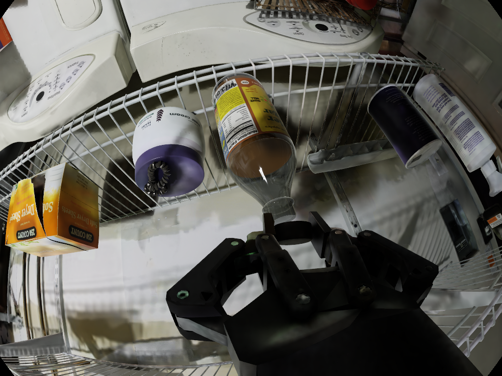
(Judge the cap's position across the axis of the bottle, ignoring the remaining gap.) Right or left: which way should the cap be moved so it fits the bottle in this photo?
left

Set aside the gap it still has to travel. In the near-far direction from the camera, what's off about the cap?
It's too near the camera.

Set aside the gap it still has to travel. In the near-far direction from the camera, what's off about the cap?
It's too near the camera.

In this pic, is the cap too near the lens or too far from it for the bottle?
Too near

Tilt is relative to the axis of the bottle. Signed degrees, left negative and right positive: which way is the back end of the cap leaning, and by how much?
-13°
